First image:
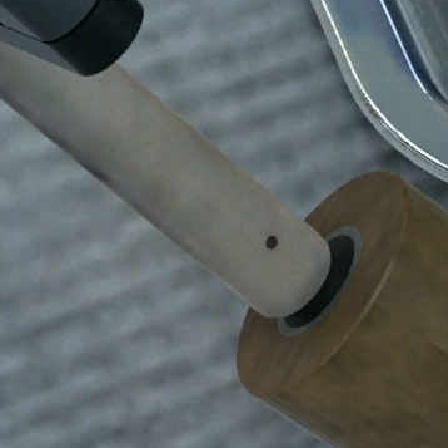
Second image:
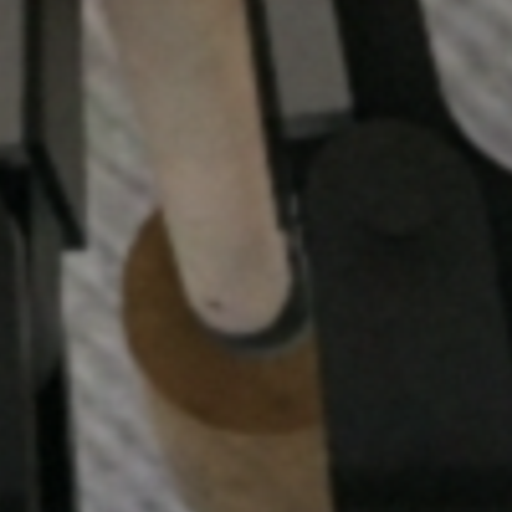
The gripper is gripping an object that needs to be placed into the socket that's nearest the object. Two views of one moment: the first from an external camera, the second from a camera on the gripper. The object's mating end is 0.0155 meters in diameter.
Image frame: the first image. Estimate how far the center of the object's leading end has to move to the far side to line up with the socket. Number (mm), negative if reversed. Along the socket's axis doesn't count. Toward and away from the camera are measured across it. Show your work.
The first image: leading end at (300, 283), socket at (319, 281)
The second image: leading end at (238, 282), socket at (256, 290)
Let g be the gap along the axis, d the offset away from the first image's camera, and s the offset downward in the first image
s ≈ 1.9 mm
In the first image it looks 2.2 mm out along the axis: 0.92 g + 0.4 d = 2.2
In the second image it looks -2.5 mm across the axis (right is positive): 0.63 d - 0.78 s = -2.5
Solving: g = 3.1 mm, d = -1.6 mm
Answer: 1.6
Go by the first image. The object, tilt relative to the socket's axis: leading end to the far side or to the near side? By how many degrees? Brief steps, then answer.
If it were straight, the object would be seen about 67° from end-on
It's seen about 60° from end-on
Its back end leans 67 - 60 = 7° to the near side, so its leading end points to the far side
Answer: far side, 7°
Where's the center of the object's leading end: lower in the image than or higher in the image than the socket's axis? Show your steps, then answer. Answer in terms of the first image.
Leading end at (300, 283), socket at (319, 281)
Gap along the axis ≈ 3.2 mm
Pushed straight in, it lands at (316, 293)
Its miss has a component of 12.0 px toward the bottom of the picture
Scale that way ≈ 6.37 px/mm
Offset = 12.0 / 6.37 = 1.9 mm
Answer: lower
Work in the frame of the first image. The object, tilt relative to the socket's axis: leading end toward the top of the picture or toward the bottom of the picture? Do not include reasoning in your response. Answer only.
down
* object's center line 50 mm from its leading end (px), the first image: (81, 99)
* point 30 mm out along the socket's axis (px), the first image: (172, 181)
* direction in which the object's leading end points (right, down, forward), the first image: [0.66, 0.56, 0.49]
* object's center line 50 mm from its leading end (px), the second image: (206, 139)
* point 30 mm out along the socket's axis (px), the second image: (237, 179)
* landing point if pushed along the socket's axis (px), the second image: (240, 293)
